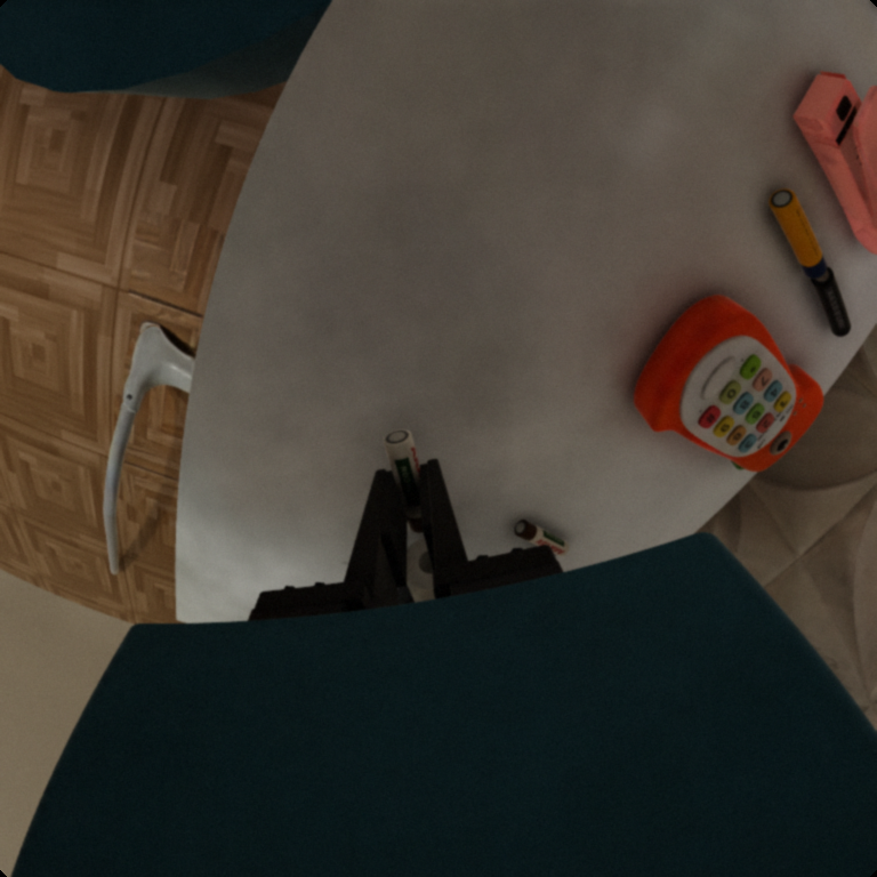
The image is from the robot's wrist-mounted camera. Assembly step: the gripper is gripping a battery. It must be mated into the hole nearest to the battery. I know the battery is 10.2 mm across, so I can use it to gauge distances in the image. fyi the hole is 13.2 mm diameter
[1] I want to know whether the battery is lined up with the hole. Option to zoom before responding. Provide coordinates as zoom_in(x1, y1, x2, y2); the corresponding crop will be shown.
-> zoom_in(350, 440, 520, 610)
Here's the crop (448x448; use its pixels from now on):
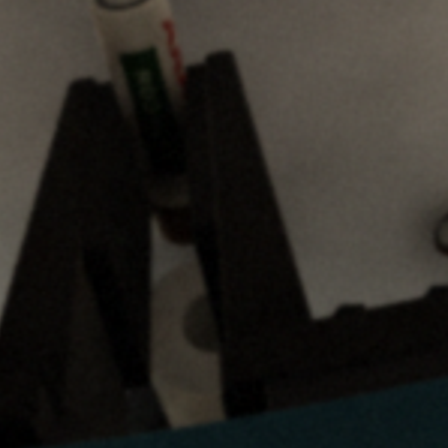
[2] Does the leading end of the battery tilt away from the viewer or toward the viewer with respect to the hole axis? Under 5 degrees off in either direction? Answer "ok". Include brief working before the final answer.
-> Leading end at [192, 229]
30 mm back along its center line: [149, 78]
If it were straight, that would be at [151, 96]
The difference has a component of 19.7 px away from the viewer
At about 5.07 px/mm, that's 19.7 / 5.07 = 3.9 mm
Its rear end leans asin(3.9 / 30) = 7° that way, so its leading end points toward the viewer
Answer: Toward
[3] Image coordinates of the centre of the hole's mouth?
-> [219, 320]
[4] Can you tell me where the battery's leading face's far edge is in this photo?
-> [185, 209]
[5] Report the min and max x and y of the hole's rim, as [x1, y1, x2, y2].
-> [181, 289, 257, 353]
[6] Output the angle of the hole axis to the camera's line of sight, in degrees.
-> 34 degrees
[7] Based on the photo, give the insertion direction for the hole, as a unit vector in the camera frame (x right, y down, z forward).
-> [0.16, 0.75, 0.65]
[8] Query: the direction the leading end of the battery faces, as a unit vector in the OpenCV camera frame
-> [0.17, 0.82, 0.54]
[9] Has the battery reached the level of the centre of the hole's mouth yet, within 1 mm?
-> No
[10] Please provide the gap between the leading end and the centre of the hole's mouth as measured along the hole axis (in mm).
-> 26.4 mm
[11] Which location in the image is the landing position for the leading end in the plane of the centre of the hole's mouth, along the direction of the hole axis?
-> [220, 320]
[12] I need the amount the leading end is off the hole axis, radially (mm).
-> 0.2 mm
